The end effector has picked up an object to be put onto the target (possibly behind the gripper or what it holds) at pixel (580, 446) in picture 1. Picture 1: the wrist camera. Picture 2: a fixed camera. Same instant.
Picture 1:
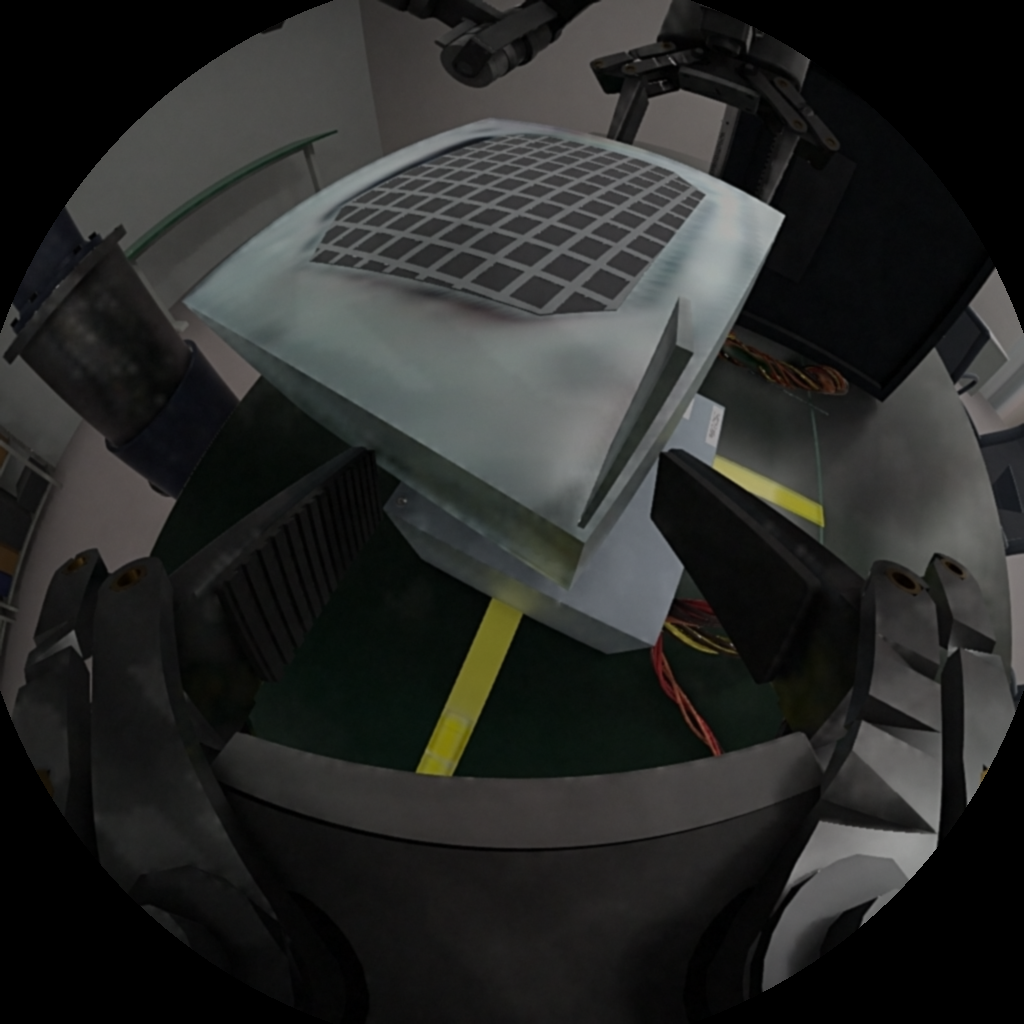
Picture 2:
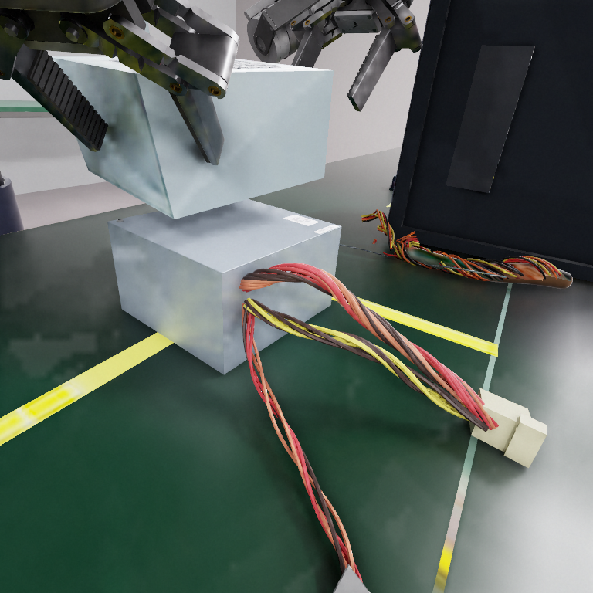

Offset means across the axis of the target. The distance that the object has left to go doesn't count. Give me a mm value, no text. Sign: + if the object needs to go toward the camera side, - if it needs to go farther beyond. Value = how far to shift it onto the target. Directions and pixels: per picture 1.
19.1

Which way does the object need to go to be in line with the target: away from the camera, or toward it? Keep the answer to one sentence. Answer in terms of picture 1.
It needs to go toward the camera.

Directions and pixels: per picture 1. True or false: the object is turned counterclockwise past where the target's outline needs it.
False

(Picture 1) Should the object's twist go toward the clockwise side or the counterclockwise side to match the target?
counterclockwise

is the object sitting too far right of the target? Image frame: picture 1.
no

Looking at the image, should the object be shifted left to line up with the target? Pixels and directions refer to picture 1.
No

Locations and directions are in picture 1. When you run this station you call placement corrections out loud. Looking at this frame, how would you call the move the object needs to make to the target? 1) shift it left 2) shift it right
2

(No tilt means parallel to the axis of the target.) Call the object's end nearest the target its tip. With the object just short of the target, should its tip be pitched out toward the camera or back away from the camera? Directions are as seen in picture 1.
Out toward the camera
